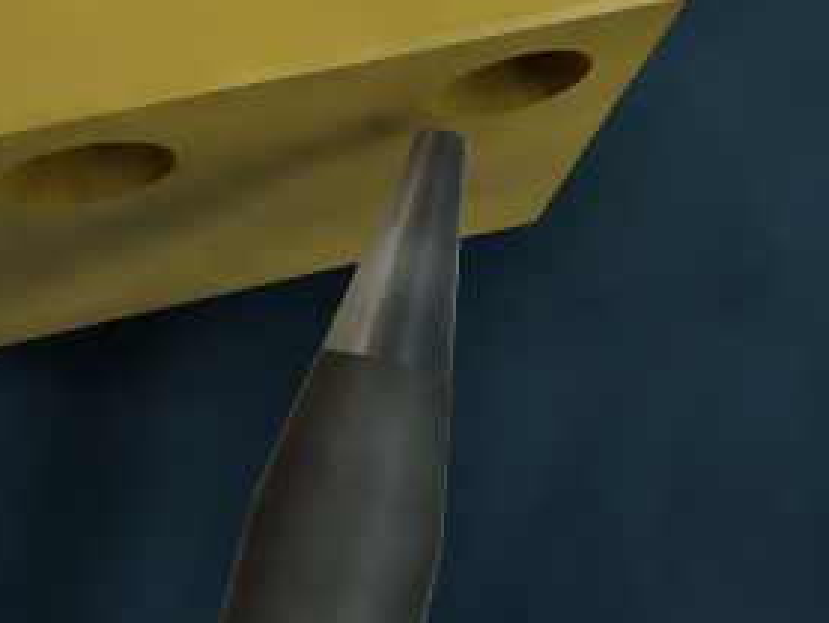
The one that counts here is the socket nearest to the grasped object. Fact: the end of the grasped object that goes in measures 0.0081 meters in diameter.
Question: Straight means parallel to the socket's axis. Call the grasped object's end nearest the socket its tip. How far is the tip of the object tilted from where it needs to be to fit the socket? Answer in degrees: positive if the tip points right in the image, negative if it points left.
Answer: +27°
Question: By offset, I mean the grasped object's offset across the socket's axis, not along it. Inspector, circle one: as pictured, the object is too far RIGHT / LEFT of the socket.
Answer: Left
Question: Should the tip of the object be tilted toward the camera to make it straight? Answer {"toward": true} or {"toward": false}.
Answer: {"toward": true}
